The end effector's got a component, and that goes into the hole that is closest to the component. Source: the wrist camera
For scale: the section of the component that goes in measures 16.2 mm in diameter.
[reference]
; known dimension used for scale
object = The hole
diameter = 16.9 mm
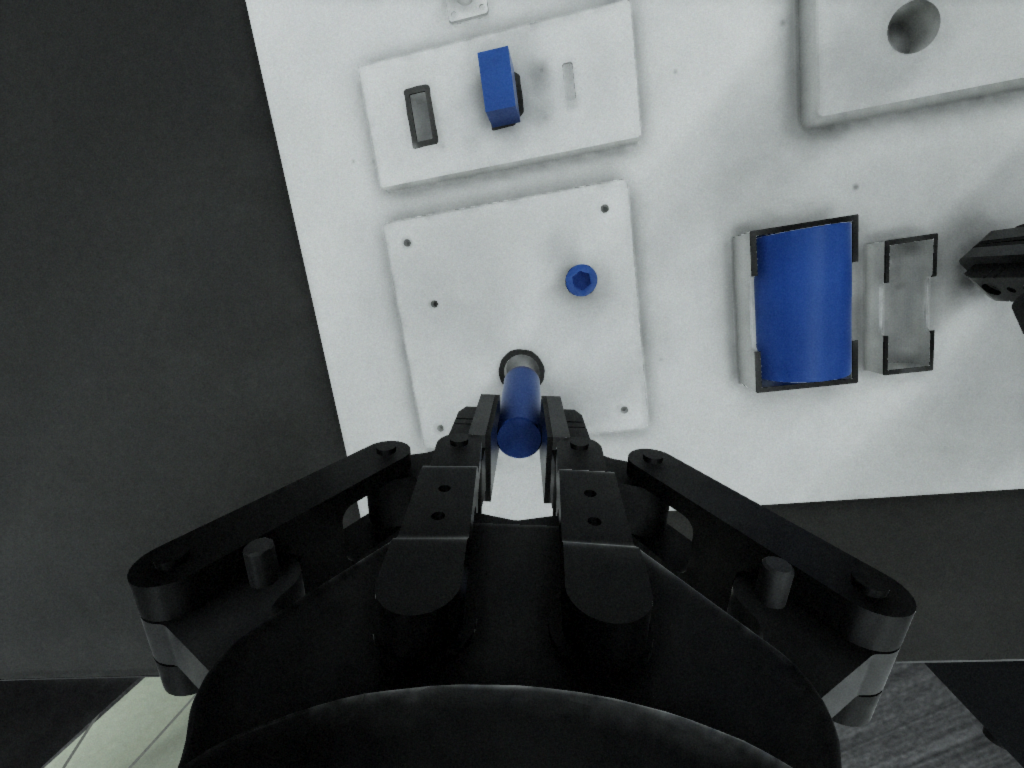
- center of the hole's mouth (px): (521, 372)
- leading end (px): (521, 382)
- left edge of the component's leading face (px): (503, 382)
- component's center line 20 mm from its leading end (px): (520, 401)
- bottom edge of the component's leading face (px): (521, 399)
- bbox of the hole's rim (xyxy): [503, 354, 539, 389]
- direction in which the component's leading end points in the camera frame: [0.04, -0.38, 0.92]

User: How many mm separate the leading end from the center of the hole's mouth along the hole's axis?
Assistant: Unclear from nearly end-on: about 3 to 25 mm. A side view would help.
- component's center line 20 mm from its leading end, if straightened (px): (516, 392)
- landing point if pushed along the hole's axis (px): (524, 377)

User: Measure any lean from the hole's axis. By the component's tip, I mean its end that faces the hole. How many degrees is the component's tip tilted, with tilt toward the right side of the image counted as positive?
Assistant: -5°

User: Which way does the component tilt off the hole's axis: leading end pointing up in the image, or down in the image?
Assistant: up

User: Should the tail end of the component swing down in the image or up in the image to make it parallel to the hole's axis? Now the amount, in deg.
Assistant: 11° up

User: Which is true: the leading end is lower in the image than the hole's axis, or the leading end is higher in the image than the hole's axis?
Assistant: lower

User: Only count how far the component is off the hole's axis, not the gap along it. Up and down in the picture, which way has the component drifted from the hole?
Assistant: Down
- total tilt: 12°
